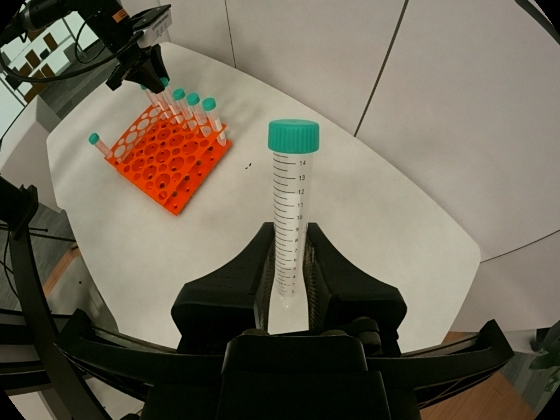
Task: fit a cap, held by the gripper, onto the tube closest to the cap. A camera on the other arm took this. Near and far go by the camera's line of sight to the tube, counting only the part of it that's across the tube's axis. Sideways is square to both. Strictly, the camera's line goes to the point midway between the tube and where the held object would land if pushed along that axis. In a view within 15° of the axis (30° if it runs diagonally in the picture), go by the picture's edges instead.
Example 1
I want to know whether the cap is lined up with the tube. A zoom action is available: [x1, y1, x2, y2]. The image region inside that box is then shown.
[110, 20, 210, 120]
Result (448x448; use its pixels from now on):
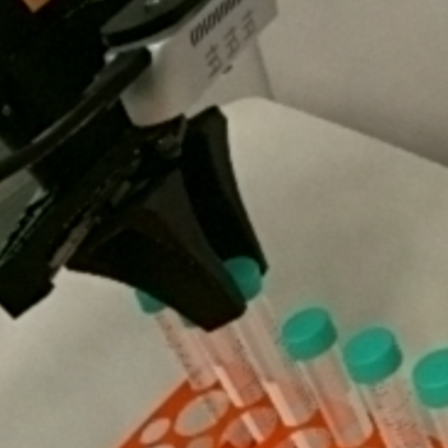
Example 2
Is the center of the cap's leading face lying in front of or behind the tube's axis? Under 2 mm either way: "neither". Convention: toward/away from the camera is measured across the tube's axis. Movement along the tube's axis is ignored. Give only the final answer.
behind
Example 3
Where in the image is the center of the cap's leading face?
(237, 291)
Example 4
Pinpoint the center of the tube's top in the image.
(248, 308)
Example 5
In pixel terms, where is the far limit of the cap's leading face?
(232, 278)
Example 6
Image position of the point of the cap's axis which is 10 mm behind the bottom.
(233, 271)
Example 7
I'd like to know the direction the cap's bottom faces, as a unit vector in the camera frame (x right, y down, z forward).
[-0.16, 0.38, 0.91]
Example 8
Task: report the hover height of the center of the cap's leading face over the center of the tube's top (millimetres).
7.6
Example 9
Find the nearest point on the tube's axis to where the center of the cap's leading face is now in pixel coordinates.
(242, 294)
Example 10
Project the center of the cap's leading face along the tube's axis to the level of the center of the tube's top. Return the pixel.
(244, 305)
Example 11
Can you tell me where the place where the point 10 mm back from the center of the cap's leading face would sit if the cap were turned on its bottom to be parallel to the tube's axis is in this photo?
(228, 272)
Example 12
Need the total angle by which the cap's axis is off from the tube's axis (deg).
10.4
